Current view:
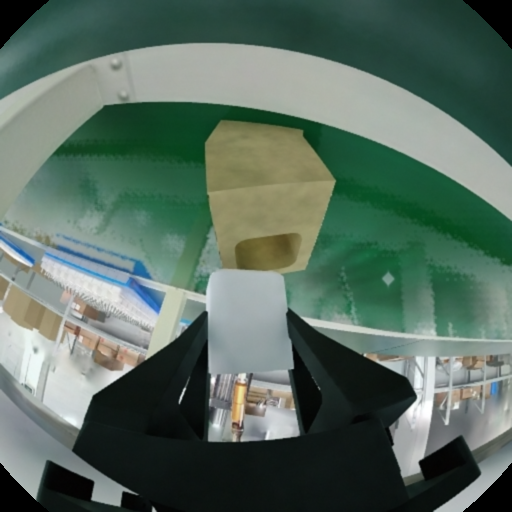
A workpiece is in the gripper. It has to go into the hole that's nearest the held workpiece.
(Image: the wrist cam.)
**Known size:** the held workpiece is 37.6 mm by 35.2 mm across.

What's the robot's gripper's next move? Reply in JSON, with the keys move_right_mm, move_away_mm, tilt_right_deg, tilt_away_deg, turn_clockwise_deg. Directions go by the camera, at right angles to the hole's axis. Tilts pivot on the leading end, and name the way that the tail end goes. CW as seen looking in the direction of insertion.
{"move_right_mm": 17.3, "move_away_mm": 4.9, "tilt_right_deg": 8, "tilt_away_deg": -5, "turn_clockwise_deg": -15}
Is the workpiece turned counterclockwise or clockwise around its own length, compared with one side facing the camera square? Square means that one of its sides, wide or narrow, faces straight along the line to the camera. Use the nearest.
clockwise
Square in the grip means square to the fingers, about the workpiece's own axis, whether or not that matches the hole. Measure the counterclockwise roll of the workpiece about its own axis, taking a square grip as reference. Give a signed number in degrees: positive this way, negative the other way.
-14.8
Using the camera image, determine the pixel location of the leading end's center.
(242, 282)
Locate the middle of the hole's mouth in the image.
(268, 255)
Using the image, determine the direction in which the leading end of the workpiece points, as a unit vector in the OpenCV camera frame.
[-0.07, -0.88, 0.47]
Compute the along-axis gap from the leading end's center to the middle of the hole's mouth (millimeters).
16 mm
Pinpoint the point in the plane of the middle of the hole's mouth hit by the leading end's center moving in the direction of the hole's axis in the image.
(238, 257)
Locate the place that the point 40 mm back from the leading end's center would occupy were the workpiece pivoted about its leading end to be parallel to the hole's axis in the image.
(257, 355)
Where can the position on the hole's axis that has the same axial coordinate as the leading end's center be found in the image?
(274, 279)
